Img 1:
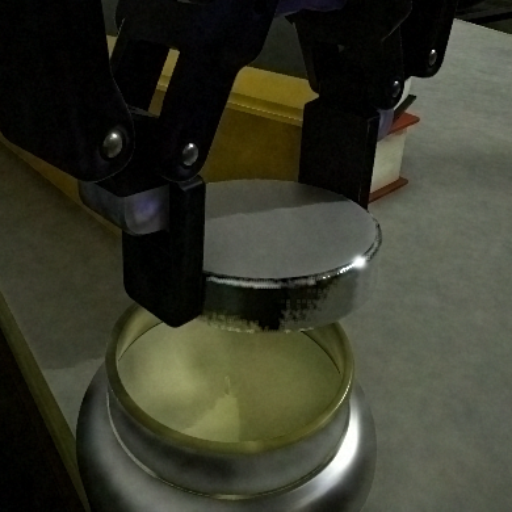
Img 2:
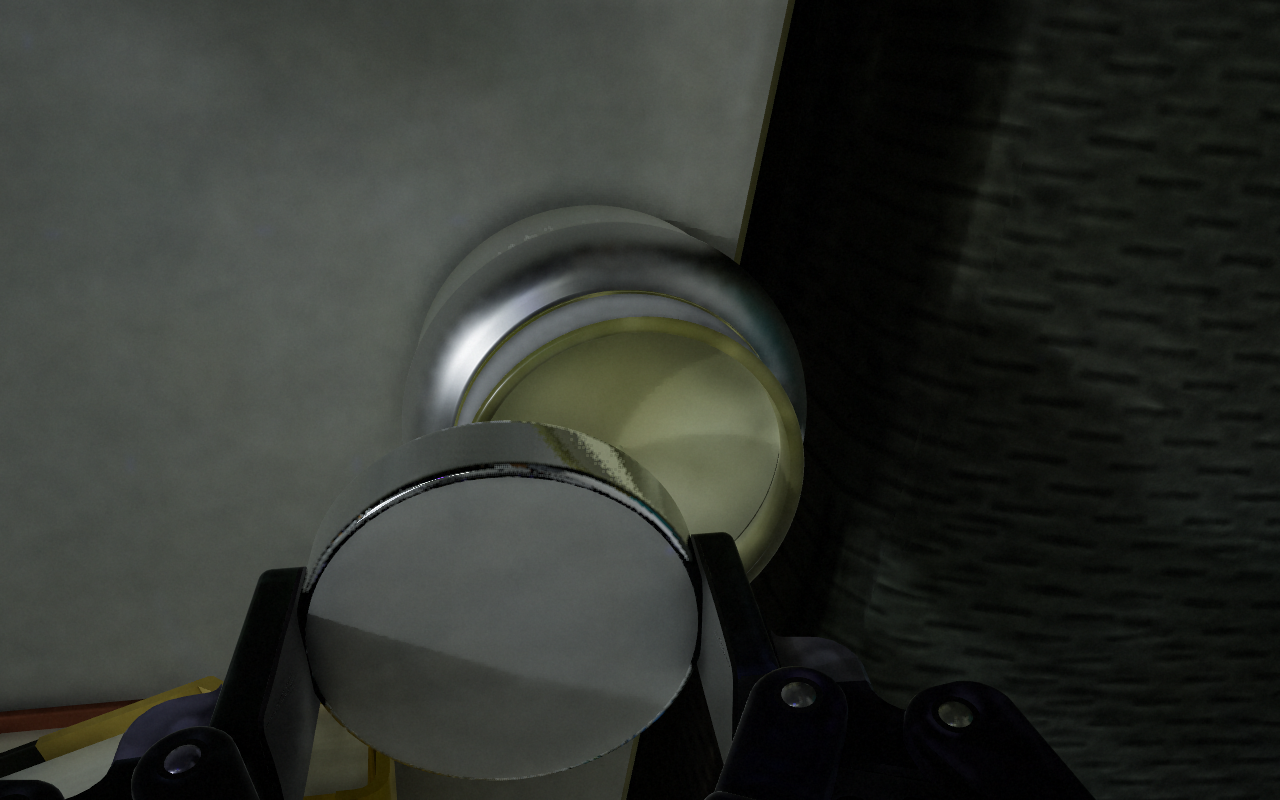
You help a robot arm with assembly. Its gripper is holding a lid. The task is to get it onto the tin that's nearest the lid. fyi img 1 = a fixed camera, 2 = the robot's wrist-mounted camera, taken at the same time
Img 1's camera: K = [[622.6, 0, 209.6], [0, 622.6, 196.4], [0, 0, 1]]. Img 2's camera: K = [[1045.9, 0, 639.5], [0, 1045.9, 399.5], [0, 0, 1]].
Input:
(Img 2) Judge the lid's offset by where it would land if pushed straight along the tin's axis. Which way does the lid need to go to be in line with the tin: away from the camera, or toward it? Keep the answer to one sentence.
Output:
It needs to go toward the camera.

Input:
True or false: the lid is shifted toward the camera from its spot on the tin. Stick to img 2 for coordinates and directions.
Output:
False

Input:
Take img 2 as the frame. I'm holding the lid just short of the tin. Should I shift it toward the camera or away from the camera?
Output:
I should shift it toward the camera.

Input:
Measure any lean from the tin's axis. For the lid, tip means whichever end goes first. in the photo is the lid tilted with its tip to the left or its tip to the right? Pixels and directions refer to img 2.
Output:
right

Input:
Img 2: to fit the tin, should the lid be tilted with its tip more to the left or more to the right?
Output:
left

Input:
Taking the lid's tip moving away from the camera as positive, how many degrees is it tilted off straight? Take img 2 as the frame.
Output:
-5.9°

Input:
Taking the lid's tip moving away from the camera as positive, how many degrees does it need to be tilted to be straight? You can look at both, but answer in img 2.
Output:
5.9°

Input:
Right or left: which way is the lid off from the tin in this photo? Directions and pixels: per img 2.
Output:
It's off to the left.
